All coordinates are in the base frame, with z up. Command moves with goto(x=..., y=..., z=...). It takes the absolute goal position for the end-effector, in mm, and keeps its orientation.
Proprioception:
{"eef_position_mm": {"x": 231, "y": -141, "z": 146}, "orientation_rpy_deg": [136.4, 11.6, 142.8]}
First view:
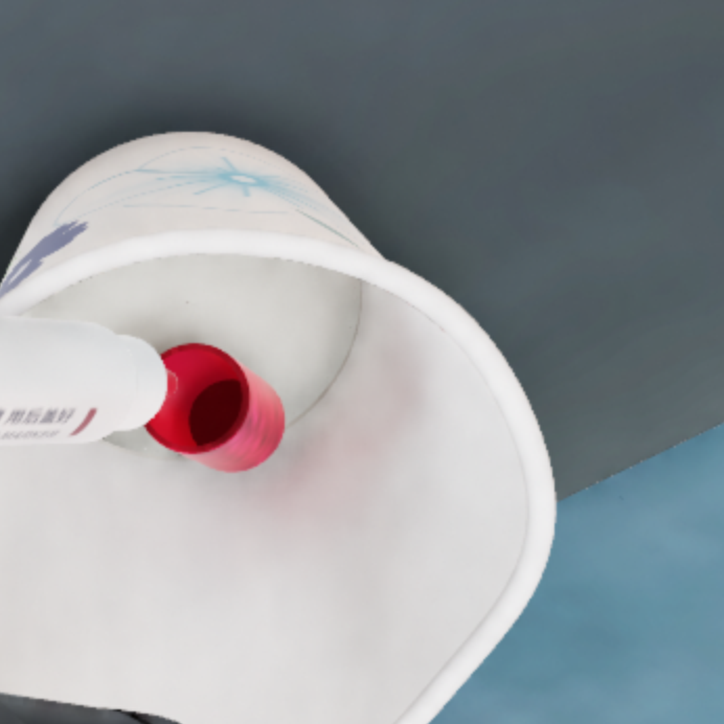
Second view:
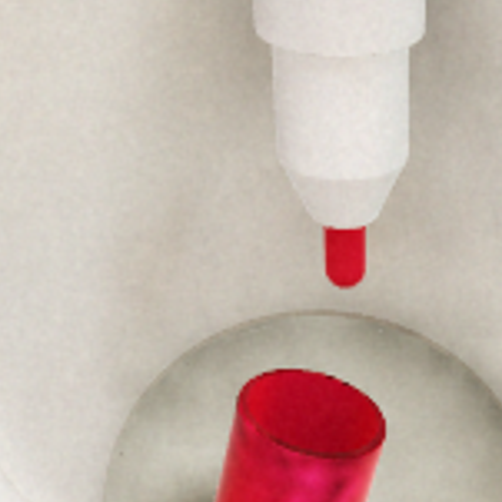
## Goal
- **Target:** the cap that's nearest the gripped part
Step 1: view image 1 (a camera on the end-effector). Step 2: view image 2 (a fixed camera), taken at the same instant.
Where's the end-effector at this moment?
{"x": 231, "y": -141, "z": 146}
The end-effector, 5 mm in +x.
goto(x=236, y=-141, z=146)
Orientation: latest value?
[136.4, 11.6, 142.8]
